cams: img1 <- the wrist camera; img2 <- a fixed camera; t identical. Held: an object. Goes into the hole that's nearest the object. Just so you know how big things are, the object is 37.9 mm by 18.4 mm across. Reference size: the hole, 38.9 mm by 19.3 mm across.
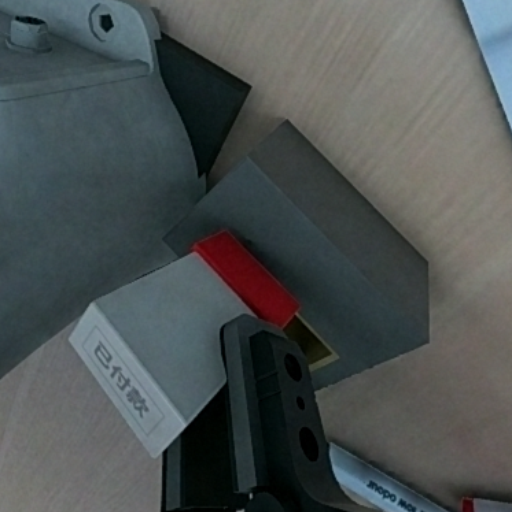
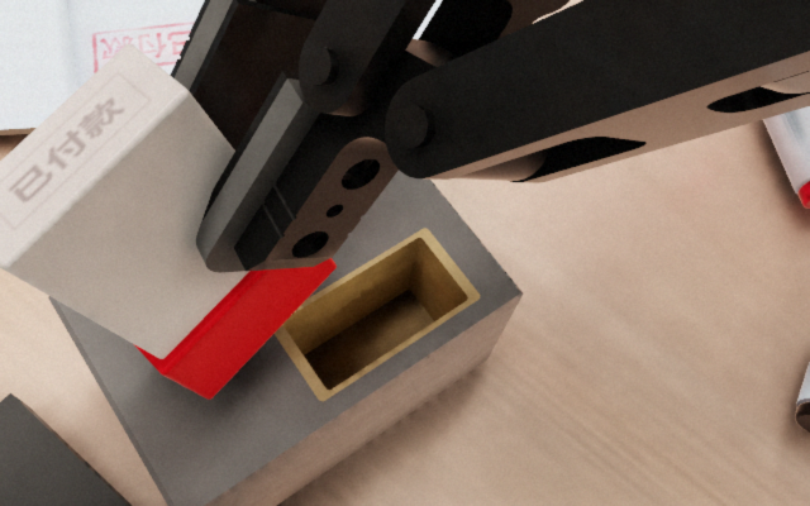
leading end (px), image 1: (248, 282)
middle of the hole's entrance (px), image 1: (281, 326)
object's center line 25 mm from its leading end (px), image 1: (213, 308)
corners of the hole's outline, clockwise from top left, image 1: (233, 300), (262, 280), (333, 353), (298, 370)
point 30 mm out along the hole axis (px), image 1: (254, 386)
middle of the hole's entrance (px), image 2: (376, 310)
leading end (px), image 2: (247, 306)
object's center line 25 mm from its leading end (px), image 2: (196, 261)
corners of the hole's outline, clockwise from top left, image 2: (280, 321), (420, 236), (469, 298), (328, 391)
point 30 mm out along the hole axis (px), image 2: (383, 253)
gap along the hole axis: 10 mm
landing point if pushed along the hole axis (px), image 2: (252, 323)
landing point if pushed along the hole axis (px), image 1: (258, 266)

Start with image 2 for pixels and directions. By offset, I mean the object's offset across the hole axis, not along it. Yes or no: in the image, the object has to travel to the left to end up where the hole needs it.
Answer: No

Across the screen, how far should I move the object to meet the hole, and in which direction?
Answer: 28 mm to the right

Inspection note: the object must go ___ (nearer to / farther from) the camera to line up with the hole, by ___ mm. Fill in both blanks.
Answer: Farther from, 1 mm

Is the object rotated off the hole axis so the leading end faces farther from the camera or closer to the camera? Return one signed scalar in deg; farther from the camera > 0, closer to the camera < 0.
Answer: 0.3

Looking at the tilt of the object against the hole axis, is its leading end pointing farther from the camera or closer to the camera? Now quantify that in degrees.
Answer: 0.3 degrees farther

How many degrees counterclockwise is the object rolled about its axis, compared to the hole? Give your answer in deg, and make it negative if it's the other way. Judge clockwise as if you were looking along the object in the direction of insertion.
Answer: 10.7

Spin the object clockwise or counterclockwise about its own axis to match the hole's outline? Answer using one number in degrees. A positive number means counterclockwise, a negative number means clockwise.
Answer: -10.7

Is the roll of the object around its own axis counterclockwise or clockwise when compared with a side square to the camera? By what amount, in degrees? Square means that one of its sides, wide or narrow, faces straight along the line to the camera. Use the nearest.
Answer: 2.1 degrees clockwise

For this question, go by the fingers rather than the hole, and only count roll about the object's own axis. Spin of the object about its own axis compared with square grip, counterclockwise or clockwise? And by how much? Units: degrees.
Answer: 16.2 degrees counterclockwise

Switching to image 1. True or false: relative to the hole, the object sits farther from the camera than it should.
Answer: False
